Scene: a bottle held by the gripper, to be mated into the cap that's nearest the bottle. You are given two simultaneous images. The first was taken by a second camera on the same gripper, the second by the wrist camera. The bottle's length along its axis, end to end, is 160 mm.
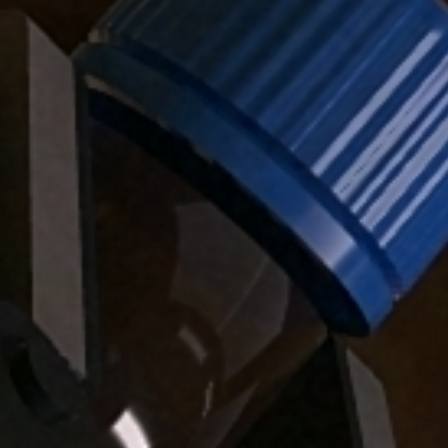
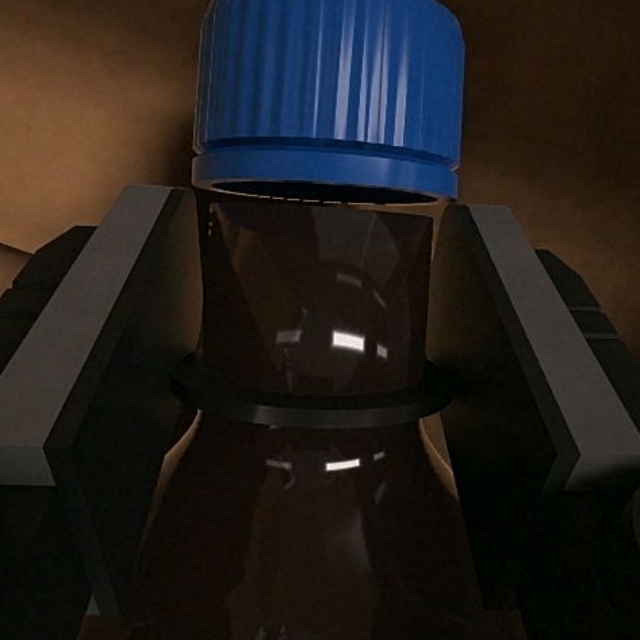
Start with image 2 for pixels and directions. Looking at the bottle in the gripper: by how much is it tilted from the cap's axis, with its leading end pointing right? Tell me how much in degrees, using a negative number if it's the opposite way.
0
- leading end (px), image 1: [193, 225]
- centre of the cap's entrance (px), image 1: [211, 204]
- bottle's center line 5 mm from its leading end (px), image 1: [149, 277]
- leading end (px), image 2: [323, 212]
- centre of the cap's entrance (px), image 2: [325, 194]
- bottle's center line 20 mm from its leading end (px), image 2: [313, 384]
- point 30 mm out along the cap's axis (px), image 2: [310, 451]
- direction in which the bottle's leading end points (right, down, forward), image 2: [0.06, -1.00, -0.02]
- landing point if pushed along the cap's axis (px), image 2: [324, 193]
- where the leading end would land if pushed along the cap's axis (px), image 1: [211, 203]
